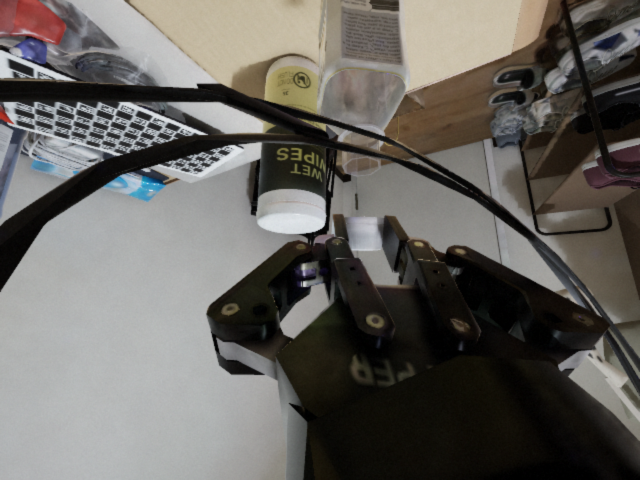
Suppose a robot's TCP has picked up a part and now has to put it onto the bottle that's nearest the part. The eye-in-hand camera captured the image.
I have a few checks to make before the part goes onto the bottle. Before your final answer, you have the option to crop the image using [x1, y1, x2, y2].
[290, 120, 450, 280]
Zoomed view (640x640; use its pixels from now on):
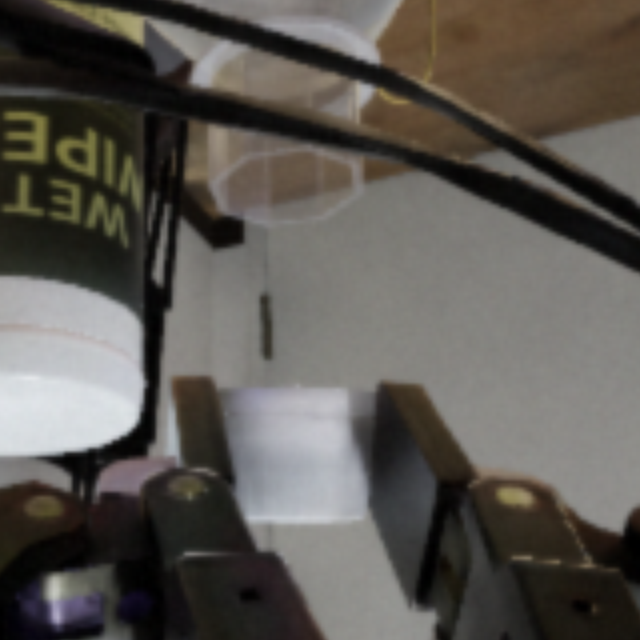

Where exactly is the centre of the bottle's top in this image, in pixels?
[287, 189]

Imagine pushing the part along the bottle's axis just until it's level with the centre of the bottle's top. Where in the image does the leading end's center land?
[278, 226]

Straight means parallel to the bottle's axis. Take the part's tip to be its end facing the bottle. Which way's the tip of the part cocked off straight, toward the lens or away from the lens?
Toward

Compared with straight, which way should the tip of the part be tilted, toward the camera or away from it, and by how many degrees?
Away from the camera, 14°

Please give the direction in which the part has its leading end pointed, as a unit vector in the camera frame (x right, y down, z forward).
[0.01, -1.00, -0.01]

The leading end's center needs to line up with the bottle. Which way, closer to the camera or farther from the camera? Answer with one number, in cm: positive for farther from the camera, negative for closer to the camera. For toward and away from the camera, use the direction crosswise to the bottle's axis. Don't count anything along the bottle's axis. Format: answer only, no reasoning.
-1.33

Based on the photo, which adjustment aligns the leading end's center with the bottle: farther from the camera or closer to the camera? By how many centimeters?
1.33 cm closer

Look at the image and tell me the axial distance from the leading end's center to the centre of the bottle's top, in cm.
3.23

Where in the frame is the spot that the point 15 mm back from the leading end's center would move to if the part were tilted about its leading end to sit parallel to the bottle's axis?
[284, 477]
